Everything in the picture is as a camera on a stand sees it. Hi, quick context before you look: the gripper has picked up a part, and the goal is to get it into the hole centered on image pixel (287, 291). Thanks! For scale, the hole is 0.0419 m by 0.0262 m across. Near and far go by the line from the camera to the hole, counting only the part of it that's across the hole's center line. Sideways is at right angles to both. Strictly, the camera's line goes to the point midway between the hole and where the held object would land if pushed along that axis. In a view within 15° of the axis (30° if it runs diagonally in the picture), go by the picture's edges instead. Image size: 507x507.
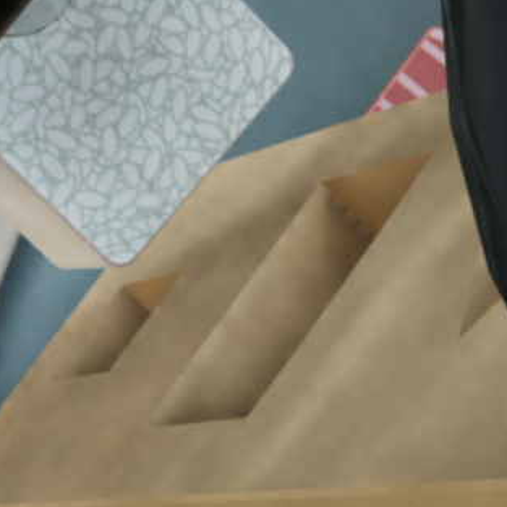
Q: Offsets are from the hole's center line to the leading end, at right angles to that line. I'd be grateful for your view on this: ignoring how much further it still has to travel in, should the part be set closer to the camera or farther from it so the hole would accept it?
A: closer
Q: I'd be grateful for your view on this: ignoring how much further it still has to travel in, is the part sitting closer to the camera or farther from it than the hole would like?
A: farther
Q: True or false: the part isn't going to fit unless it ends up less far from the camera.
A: True
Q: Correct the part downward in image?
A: Yes
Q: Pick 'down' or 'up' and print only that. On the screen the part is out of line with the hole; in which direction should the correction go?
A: down
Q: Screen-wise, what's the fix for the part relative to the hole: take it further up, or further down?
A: Take it further down on the screen.
